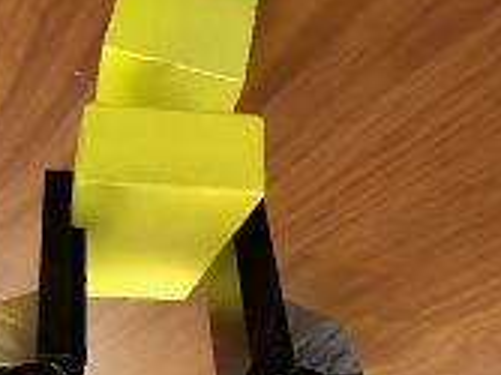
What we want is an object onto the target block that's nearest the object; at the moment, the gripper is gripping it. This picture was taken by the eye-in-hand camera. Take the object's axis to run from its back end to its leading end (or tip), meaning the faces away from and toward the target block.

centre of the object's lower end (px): (146, 183)
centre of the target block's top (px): (161, 112)
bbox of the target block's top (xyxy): [87, 47, 247, 167]
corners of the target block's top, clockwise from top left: (101, 47), (247, 84), (212, 167), (87, 136)
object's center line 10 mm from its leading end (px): (146, 231)
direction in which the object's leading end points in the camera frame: [-0.01, -0.90, 0.43]
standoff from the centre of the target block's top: 18 mm
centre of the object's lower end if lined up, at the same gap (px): (145, 183)
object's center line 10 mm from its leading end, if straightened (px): (136, 227)
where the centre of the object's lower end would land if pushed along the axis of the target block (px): (162, 112)
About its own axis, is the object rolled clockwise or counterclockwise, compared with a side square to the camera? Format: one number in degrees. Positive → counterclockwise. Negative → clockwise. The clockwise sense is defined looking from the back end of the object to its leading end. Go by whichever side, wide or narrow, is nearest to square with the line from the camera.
-9
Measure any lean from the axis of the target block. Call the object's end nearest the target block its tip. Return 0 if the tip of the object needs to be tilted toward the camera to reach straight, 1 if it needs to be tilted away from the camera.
1
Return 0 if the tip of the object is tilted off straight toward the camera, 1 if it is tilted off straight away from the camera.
0
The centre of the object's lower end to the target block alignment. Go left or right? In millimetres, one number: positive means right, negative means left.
0
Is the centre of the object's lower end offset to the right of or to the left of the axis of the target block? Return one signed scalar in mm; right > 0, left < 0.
0
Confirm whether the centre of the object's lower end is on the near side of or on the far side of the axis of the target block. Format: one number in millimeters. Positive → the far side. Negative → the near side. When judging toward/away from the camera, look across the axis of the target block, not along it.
0
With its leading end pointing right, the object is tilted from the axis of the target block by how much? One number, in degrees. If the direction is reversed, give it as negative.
-12
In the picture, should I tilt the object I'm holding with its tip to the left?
No
